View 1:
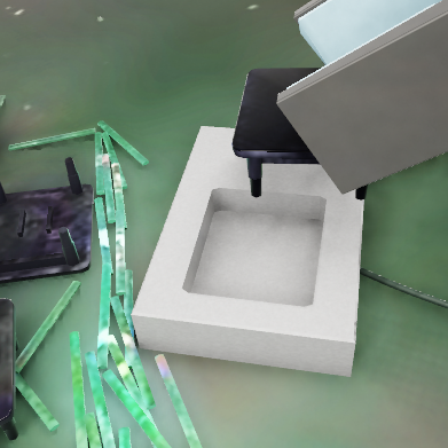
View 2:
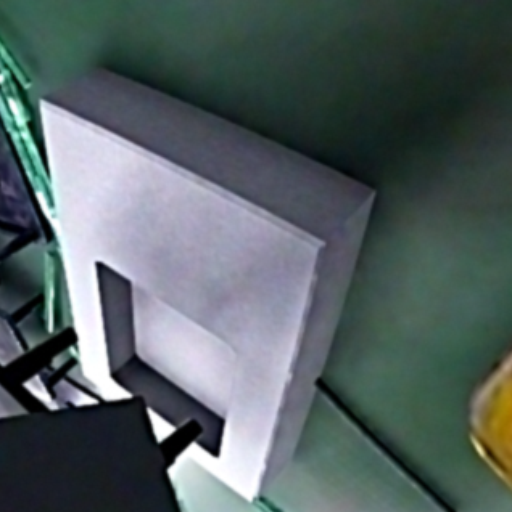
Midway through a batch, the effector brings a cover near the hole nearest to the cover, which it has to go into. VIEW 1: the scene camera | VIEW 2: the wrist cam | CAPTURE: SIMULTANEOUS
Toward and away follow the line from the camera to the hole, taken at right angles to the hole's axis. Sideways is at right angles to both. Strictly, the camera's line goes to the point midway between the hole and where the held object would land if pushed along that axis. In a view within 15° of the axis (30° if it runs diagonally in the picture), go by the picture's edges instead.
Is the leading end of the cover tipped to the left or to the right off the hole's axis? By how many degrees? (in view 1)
Right, 2°

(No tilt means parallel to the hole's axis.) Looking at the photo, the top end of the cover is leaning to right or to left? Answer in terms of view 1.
left

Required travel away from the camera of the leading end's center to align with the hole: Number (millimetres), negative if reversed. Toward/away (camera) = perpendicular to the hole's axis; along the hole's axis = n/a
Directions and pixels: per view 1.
-12.7

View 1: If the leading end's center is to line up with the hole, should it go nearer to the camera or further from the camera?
Nearer

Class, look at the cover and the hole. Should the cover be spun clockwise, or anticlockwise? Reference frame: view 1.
clockwise

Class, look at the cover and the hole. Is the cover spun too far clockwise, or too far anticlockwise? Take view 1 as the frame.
anticlockwise

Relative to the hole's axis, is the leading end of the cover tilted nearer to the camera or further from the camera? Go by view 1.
Nearer

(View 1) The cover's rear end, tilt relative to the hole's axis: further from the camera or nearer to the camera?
Further

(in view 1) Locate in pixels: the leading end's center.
(310,157)

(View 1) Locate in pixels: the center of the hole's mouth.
(258,241)

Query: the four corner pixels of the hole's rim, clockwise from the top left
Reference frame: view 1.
(212,187), (326,196), (313,307), (179,292)

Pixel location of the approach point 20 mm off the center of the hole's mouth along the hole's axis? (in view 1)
(256,192)

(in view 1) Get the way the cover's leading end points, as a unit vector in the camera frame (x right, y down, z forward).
[0.09, 0.75, 0.65]

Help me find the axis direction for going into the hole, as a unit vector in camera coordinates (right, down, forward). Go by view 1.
[0.06, 0.72, 0.69]

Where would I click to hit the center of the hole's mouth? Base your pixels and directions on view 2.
(161,367)

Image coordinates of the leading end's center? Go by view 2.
(135,436)

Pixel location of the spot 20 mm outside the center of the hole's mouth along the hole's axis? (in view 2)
(99,423)

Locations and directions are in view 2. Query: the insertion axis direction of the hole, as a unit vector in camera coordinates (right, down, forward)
[0.68, -0.54, 0.50]

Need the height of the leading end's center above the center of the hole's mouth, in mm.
22.9 mm

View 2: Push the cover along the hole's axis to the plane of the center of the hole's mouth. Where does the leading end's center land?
(212,362)

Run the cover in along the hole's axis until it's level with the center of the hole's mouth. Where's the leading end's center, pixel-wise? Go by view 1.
(308,213)
